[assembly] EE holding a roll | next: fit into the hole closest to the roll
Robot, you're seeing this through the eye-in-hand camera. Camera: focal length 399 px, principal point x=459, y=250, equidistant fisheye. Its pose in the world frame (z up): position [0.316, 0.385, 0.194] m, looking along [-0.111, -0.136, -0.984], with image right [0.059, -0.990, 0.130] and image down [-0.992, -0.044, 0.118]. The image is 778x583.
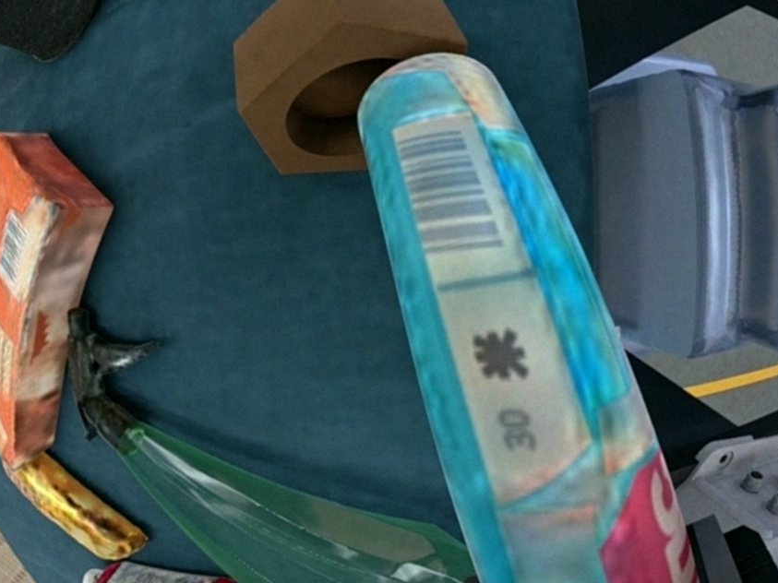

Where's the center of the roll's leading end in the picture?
x=429, y=107

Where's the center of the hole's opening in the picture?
x=362, y=112

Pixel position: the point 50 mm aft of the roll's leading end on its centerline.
x=476, y=237

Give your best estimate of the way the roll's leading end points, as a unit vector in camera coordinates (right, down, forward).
[-0.27, -0.85, 0.45]

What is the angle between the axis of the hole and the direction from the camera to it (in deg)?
53 degrees

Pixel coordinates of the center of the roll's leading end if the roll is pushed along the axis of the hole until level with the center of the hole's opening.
x=423, y=93

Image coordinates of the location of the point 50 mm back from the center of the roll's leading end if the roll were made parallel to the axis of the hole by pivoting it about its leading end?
x=489, y=248

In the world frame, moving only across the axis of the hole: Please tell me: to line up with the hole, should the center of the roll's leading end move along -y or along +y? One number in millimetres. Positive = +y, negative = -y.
+19

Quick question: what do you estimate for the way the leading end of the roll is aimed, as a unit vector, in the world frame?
[0.78, 0.25, -0.57]

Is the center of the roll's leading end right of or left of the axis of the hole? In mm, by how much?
right, 21 mm

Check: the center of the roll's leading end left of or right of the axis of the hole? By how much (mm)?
right, 21 mm

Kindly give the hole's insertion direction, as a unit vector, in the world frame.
[0.85, 0.36, -0.39]

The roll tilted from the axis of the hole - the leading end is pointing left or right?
right

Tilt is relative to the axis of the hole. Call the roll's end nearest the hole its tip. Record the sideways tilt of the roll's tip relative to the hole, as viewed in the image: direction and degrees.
Right, 4°

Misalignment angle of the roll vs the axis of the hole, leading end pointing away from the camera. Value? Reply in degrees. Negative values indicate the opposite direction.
+13
